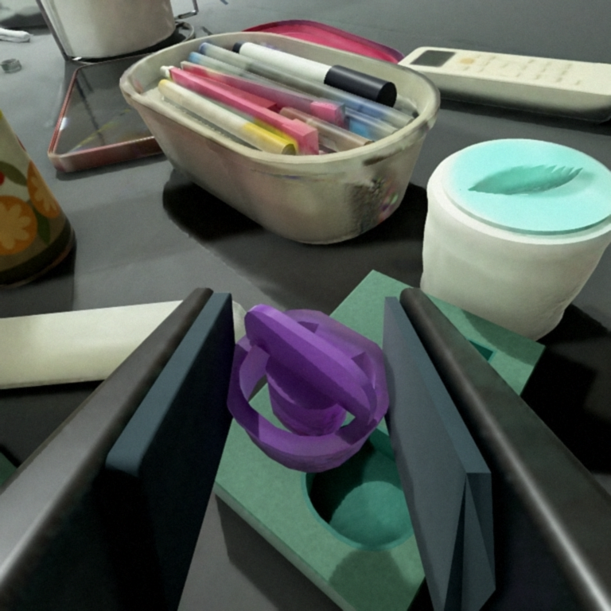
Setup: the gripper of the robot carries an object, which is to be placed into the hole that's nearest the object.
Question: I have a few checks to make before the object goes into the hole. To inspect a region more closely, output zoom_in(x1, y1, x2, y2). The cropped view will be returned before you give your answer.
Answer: zoom_in(170, 250, 480, 560)
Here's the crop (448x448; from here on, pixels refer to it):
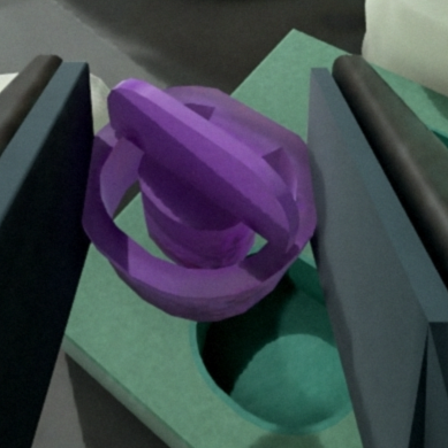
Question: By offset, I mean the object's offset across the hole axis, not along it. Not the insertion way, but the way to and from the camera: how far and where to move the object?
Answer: 2 mm closer to the camera
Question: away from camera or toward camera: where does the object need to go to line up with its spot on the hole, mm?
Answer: toward camera, 2 mm
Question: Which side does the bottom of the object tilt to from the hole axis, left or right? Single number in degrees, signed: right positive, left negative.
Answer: -4
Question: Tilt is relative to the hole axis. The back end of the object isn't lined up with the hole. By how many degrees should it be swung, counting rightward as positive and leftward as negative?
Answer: -4°
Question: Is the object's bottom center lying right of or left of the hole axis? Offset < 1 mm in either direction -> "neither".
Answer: Left
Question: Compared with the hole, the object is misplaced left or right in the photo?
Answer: Left
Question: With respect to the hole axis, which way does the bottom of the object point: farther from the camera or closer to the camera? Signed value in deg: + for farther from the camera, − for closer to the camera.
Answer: 0
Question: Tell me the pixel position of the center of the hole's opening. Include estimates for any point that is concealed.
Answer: (283, 329)
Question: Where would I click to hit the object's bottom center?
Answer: (199, 224)
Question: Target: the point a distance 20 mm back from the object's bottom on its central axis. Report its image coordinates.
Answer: (197, 135)
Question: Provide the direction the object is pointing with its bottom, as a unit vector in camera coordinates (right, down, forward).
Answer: [0.01, 0.66, 0.75]
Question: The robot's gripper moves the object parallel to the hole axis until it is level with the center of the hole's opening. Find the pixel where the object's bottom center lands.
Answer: (216, 323)
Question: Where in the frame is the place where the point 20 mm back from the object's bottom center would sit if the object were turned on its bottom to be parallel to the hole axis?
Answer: (183, 135)
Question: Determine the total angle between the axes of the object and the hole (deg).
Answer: 4 deg
